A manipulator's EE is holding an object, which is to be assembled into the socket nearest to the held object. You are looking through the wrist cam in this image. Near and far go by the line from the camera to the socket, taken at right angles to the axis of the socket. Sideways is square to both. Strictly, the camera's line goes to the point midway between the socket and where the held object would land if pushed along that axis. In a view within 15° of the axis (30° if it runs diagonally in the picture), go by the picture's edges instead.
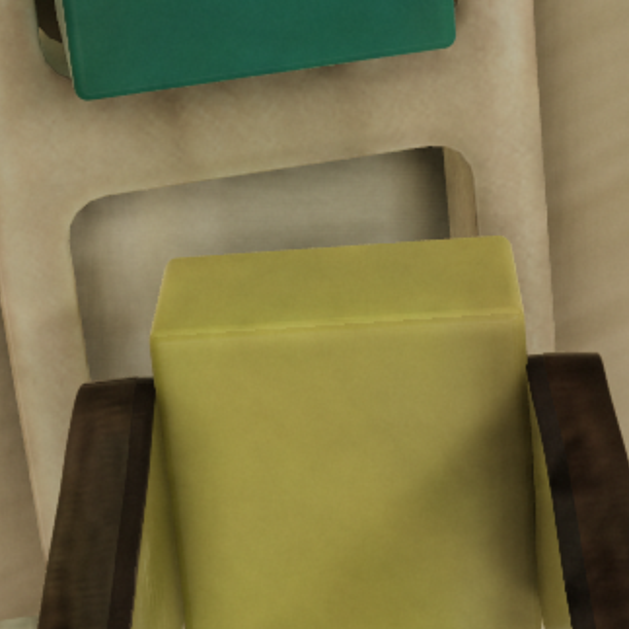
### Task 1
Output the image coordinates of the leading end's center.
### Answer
(350, 399)
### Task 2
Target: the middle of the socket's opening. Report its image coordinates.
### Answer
(290, 353)
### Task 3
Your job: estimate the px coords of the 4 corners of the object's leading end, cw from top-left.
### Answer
(164, 254), (509, 230), (528, 538), (200, 557)
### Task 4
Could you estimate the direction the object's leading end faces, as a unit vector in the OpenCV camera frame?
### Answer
[0.04, -0.31, 0.95]
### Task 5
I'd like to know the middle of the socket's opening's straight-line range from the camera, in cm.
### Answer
19.5 cm
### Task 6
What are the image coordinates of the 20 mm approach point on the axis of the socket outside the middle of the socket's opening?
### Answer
(330, 451)
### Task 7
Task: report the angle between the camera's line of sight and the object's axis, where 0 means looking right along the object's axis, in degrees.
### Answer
28°
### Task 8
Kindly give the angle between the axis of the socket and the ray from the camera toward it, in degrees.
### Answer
28°
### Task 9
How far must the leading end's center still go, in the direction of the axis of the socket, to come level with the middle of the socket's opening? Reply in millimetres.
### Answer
10 mm
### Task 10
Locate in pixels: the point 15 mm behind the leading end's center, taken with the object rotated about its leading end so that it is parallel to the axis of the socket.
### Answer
(385, 478)
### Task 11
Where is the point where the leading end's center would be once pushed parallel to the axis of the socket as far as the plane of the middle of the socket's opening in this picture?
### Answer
(328, 351)
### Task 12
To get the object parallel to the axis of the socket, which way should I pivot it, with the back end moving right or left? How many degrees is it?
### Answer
right, 11°
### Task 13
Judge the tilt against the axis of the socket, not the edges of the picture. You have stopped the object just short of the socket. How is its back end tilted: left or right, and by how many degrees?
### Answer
Left, 11°
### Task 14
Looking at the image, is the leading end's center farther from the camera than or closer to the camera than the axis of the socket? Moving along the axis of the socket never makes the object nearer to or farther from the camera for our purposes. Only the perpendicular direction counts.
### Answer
farther
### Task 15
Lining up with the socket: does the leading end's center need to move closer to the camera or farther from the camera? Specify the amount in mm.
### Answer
closer, 2 mm
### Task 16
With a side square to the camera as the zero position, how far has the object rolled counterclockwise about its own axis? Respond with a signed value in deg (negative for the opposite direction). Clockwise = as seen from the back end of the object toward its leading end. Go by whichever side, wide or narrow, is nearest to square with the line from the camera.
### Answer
+5
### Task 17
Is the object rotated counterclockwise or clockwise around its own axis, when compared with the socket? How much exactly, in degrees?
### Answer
clockwise, 1°
